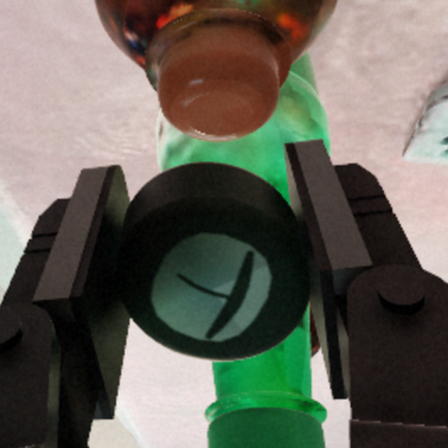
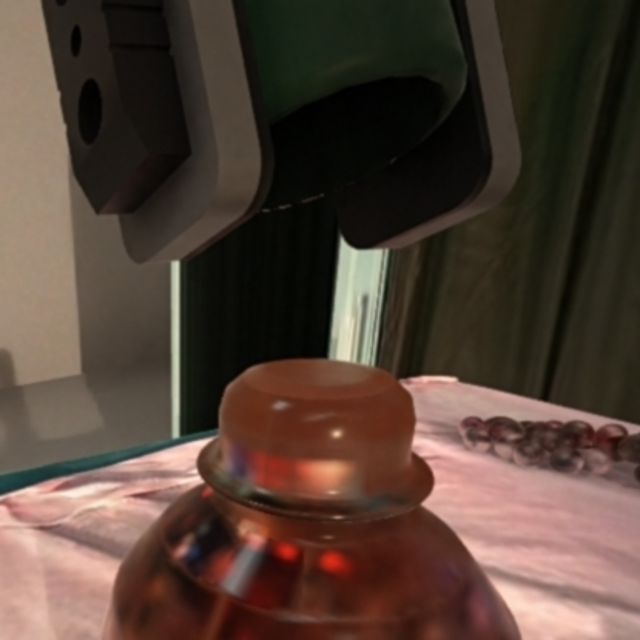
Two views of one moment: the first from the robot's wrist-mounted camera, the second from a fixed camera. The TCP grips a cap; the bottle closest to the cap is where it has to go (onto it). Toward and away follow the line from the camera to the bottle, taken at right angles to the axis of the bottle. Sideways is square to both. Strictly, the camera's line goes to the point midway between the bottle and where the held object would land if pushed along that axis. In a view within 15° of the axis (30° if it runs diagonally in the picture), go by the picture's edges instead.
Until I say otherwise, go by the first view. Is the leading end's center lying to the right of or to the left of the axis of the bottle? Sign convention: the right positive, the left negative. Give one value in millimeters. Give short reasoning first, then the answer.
Leading end at [210, 233], bottle at [218, 114]
Gap along the axis ≈ 27.4 mm
Pushed straight on, it lands at [208, 116]
Its miss has a component of 10.8 px to the left
Scale that way ≈ 4.81 px/mm
Offset = 10.8 / 4.81 = 2.2 mm
Final answer: -2.2
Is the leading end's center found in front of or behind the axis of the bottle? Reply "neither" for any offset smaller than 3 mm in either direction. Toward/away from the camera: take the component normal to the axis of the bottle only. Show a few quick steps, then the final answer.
The first view: leading end at [210, 233], bottle at [218, 114]
The second view: leading end at [321, 157], bottle at [316, 371]
Let g be the gap along the axis, d the offset away from the first view's camera, and s the offset to the right in the first view
s ≈ -2.3 mm
In the first view it looks 21.0 mm out along the axis: 0.76 g + 0.65 d + 0.01 s = 21.0
In the second view it looks 25.9 mm out along the axis: 0.96 g - 0.21 d + 0.17 s = 25.9
Solving: g = 27.4 mm, d = 0.3 mm
Final answer: neither
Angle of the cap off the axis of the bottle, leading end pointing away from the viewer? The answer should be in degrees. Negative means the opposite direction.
28
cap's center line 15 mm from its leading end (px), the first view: [209, 286]
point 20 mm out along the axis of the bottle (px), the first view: [221, 196]
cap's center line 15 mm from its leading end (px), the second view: [292, 44]
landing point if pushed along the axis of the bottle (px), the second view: [304, 374]
